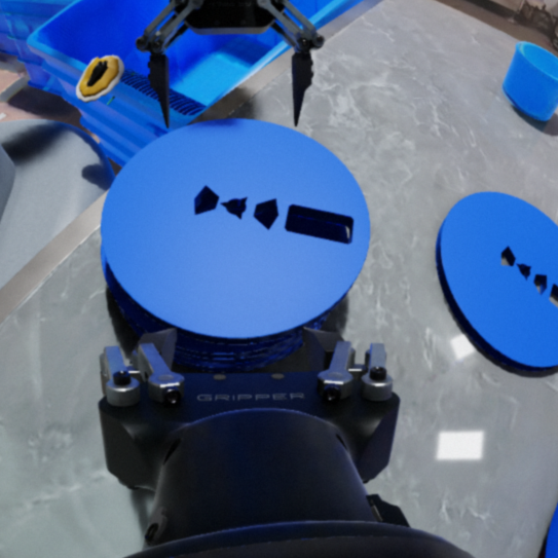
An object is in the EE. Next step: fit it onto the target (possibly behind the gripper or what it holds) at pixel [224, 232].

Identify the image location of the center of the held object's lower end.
(235, 217)
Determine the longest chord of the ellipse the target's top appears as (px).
248
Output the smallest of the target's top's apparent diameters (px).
207
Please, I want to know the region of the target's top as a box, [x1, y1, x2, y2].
[100, 145, 348, 353]
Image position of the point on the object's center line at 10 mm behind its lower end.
(235, 208)
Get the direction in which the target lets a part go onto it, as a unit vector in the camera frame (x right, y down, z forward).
[0.03, 0.54, 0.84]
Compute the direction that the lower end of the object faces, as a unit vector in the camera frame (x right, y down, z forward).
[0.03, 0.53, 0.85]
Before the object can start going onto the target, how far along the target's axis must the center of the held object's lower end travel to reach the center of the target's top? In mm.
17 mm
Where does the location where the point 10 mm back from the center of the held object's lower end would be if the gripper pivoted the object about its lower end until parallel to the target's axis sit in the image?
(235, 208)
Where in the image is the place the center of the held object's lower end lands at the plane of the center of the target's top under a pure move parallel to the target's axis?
(235, 231)
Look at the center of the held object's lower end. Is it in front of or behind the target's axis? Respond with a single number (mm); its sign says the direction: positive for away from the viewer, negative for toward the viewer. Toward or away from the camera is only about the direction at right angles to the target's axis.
0
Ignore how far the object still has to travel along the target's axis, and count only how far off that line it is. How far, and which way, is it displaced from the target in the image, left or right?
8 mm right
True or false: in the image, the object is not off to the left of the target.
True
